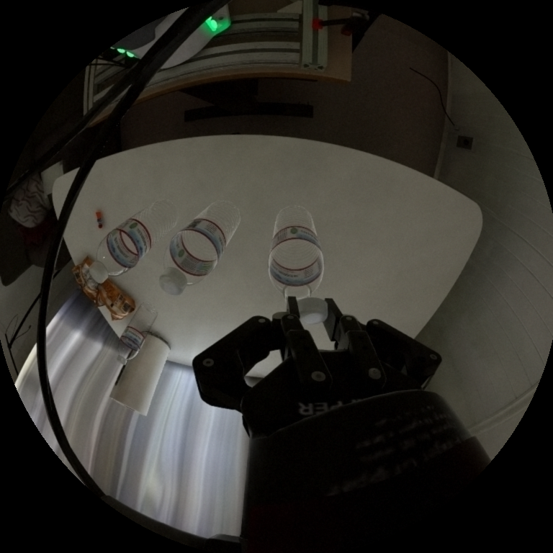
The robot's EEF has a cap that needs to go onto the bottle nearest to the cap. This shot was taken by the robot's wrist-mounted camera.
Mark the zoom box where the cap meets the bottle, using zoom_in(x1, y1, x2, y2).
zoom_in(260, 250, 360, 350)
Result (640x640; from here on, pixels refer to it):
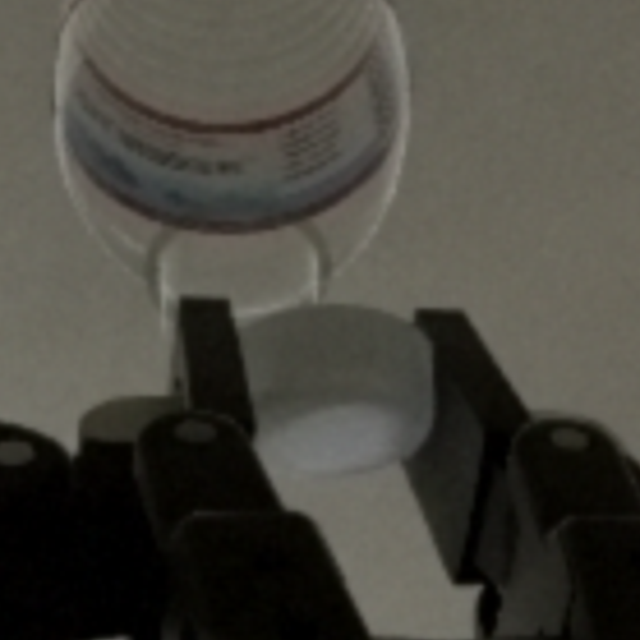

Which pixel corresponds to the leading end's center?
(325, 359)

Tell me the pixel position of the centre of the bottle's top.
(240, 322)

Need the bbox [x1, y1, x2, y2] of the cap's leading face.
[218, 302, 430, 409]

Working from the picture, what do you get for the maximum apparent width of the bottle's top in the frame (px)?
160 px

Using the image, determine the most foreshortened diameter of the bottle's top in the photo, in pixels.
113 px

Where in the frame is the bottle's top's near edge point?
(234, 262)

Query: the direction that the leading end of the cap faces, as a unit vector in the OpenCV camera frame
[0.05, -0.78, 0.62]

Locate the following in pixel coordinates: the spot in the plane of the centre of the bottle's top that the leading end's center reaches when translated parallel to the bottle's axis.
(318, 303)

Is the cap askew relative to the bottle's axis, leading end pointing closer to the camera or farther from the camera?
Closer

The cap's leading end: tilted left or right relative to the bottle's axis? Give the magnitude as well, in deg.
Right, 2.1 degrees
